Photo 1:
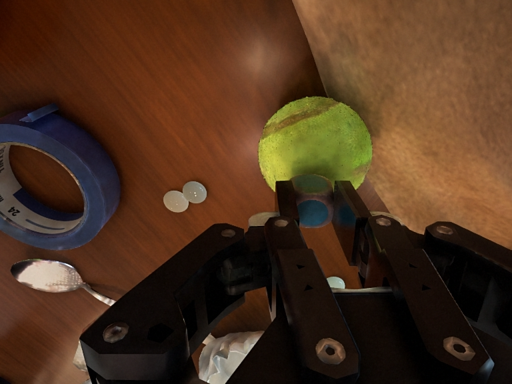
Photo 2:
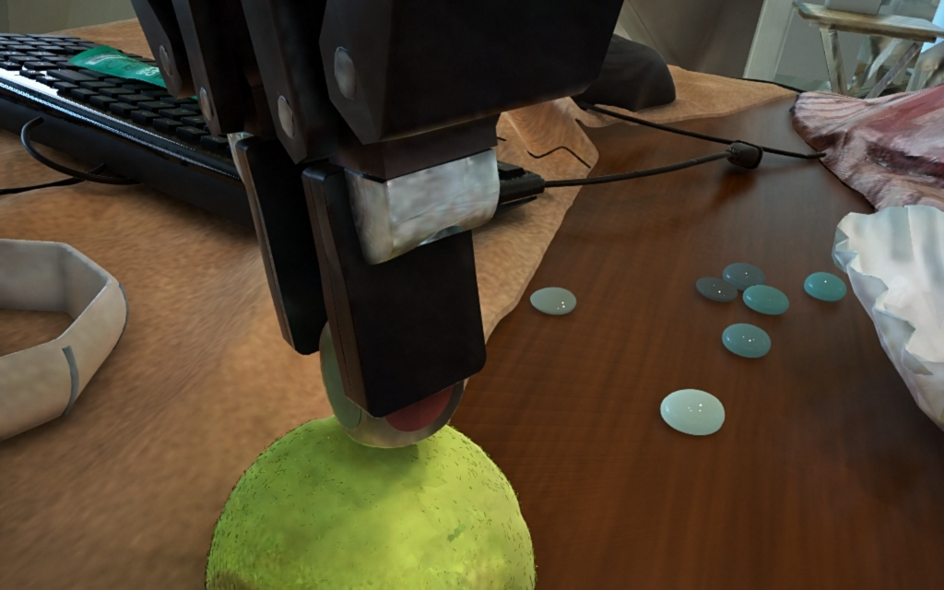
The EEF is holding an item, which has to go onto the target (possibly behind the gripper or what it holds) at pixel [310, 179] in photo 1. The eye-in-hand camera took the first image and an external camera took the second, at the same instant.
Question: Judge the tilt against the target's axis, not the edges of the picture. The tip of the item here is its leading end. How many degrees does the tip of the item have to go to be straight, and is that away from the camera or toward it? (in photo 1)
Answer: 3°, toward the camera
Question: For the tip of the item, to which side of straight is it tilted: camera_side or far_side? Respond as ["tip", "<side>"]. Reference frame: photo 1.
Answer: ["tip", "far_side"]
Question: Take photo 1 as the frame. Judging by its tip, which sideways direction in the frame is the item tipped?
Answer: Left
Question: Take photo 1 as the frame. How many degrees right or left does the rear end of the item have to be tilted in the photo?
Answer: 11° left.
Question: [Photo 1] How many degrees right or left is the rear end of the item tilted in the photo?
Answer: 11° right.
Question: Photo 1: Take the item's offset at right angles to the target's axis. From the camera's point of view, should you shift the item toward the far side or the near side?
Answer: The near side
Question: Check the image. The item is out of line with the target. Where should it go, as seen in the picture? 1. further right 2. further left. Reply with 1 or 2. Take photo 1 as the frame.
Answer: 1
